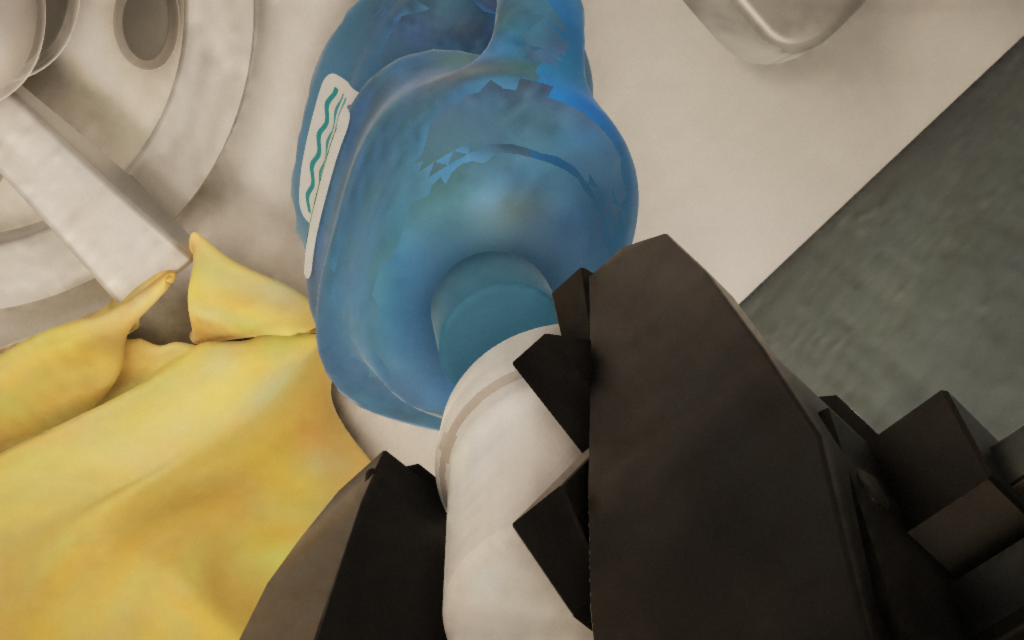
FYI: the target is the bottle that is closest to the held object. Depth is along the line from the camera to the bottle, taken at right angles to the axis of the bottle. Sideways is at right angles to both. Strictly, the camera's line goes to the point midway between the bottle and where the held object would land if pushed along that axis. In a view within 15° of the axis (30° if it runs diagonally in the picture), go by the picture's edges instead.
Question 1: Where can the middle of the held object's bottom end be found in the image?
(577, 442)
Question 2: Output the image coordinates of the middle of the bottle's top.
(506, 346)
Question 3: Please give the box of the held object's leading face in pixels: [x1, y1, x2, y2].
[441, 319, 717, 552]
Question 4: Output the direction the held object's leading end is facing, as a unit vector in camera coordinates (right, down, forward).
[0.07, -0.44, 0.89]
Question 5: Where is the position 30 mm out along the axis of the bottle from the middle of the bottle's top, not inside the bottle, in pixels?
(552, 474)
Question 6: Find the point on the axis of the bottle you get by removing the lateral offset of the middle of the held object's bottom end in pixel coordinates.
(548, 463)
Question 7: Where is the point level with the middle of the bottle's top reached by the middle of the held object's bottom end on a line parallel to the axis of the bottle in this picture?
(529, 330)
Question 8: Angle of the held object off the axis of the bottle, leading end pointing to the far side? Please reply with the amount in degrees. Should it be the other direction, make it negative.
-1
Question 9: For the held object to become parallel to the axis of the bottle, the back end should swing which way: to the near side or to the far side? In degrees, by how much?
near side, 1 deg
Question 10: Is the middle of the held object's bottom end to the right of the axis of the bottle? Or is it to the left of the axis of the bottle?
right
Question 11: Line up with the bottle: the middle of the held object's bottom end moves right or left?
left
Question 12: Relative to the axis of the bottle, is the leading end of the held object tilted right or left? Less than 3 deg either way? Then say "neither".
right
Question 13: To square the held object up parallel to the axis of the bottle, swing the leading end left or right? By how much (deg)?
left, 13 deg
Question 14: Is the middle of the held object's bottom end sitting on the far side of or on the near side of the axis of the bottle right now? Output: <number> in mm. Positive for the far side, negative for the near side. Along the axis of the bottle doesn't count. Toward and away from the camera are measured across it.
-0.9
